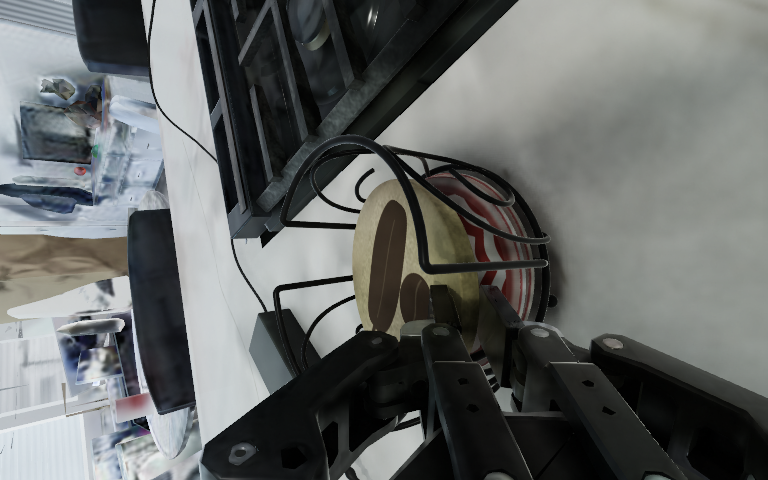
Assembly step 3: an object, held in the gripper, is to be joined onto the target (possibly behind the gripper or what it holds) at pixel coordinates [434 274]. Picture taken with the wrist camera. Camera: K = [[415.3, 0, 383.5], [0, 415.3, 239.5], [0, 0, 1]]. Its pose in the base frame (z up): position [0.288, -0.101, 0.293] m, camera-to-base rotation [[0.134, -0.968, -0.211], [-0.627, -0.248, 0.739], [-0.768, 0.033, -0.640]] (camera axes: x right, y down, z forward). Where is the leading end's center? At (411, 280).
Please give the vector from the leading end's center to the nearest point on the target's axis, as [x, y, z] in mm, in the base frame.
[1.4, 0.5, 0.0]
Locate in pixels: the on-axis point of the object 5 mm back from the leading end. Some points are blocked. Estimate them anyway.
(402, 281)
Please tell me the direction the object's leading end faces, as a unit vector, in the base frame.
[0.09, -0.17, -0.98]
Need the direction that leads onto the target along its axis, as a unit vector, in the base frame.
[0.00, 0.00, -1.00]
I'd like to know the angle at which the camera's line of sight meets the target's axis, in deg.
43.7
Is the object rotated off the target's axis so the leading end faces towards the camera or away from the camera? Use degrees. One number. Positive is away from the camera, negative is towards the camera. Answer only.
-11.0
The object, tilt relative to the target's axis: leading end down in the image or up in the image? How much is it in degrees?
0.7° up
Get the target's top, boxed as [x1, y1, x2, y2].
[373, 175, 522, 373]
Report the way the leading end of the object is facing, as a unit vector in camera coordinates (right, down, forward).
[0.87, -0.07, 0.48]
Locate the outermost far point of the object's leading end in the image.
(367, 285)
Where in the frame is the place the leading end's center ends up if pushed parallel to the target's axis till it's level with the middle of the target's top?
(434, 277)
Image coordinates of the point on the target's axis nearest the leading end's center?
(411, 277)
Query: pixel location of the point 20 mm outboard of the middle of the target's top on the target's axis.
(406, 277)
